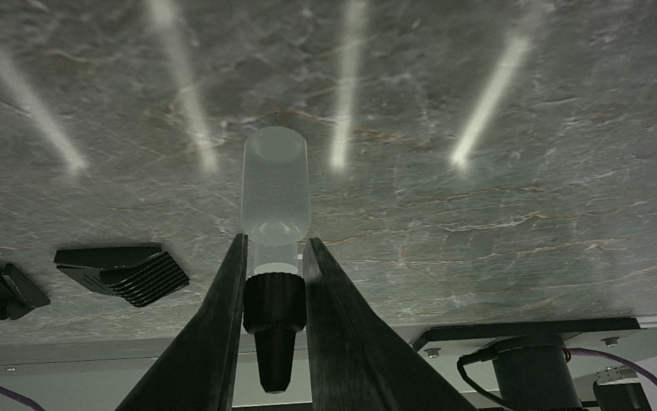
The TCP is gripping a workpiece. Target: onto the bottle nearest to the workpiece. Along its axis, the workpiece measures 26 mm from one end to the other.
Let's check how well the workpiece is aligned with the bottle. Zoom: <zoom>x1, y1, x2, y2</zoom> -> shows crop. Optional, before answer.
<zoom>180, 211, 380, 411</zoom>
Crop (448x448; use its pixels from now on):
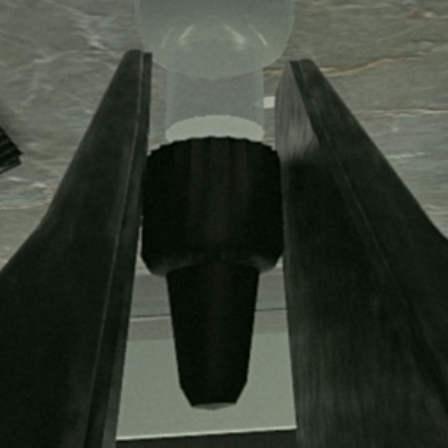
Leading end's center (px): (212, 159)
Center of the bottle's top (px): (214, 134)
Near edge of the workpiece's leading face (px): (212, 135)
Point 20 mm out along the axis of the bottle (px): (214, 309)
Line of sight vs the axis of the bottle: 68°
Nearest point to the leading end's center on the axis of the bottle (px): (214, 169)
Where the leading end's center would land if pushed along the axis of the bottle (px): (213, 124)

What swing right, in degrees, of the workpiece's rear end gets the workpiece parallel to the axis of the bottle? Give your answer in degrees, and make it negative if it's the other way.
0

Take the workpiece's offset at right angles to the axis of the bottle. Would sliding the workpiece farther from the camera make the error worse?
No

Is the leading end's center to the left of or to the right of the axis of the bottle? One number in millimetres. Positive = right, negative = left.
-0.2
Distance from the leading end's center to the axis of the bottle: 3.2 mm
